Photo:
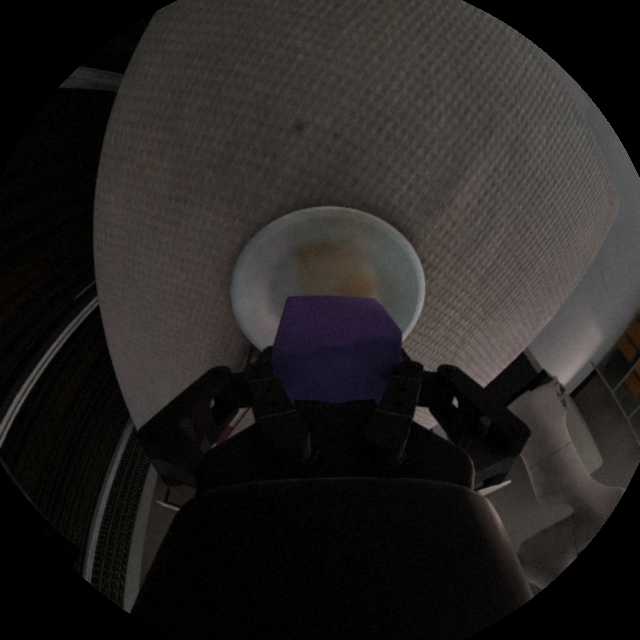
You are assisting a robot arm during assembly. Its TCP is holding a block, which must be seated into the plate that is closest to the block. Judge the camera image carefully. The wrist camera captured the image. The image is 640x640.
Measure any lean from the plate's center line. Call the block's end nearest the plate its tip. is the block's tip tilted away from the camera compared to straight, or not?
yes
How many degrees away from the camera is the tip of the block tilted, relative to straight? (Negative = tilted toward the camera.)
6°
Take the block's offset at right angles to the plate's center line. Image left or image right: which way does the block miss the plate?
Image right
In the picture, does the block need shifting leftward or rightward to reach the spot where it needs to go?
It needs shifting leftward.
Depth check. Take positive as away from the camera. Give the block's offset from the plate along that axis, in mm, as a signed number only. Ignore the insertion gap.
+5
